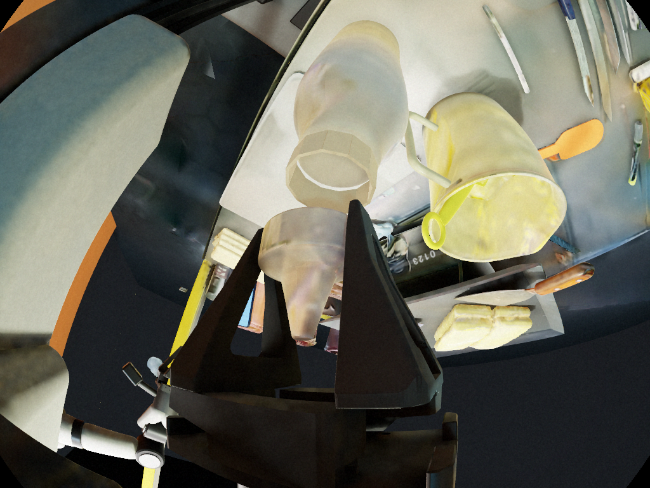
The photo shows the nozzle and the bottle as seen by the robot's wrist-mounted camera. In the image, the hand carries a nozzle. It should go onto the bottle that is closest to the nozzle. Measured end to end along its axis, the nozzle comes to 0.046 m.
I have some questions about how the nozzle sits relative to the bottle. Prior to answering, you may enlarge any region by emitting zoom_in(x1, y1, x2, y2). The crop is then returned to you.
zoom_in(170, 130, 470, 430)
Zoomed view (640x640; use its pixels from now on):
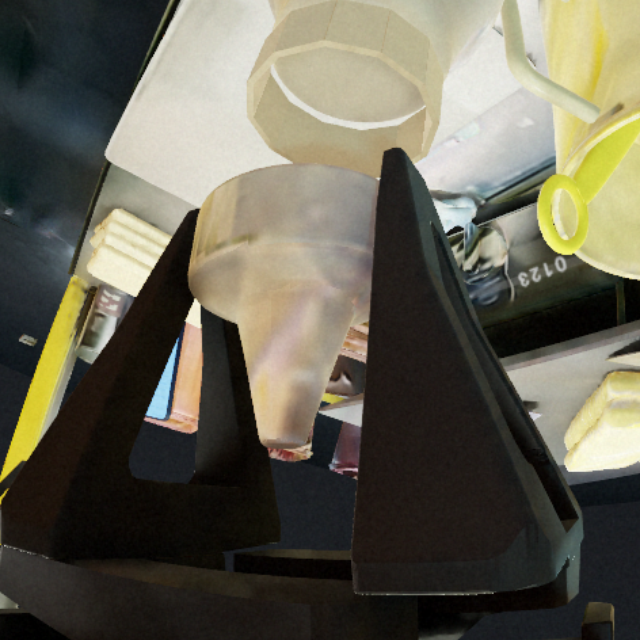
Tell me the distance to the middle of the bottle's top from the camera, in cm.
11.3 cm
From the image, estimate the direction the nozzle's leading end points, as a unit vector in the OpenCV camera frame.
[0.01, -0.85, 0.52]
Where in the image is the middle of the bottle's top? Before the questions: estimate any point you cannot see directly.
(339, 118)
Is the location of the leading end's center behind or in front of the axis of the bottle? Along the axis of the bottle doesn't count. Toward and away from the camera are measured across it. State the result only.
behind
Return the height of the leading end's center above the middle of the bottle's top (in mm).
15 mm
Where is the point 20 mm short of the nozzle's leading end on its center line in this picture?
(299, 310)
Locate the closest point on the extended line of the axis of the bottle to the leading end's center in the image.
(325, 175)
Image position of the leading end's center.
(303, 222)
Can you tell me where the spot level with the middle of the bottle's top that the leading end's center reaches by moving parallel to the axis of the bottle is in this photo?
(317, 168)
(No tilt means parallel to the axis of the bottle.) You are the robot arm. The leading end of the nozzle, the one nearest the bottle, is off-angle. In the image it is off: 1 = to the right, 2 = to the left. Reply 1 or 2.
2
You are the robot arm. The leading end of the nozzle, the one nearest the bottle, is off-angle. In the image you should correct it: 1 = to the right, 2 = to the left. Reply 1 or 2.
1
